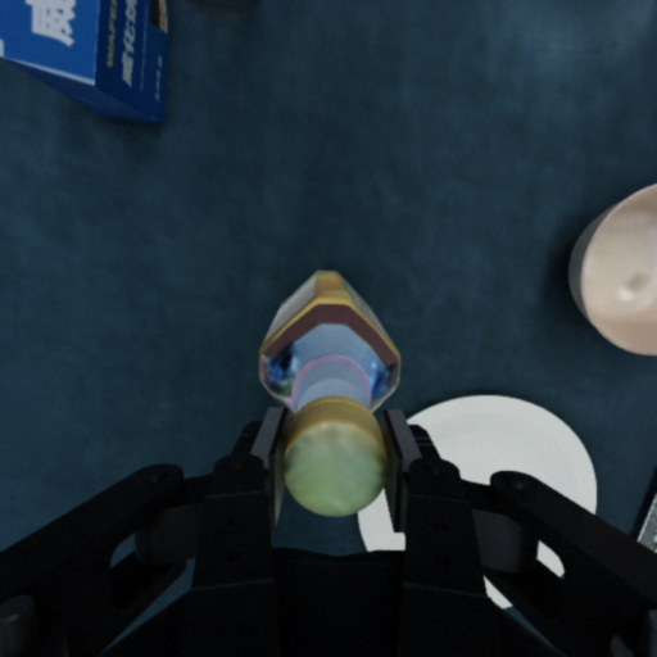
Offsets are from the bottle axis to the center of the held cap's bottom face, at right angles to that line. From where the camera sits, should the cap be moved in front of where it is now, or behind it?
in front

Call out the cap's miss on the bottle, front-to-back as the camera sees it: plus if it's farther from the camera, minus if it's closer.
+2.1 mm
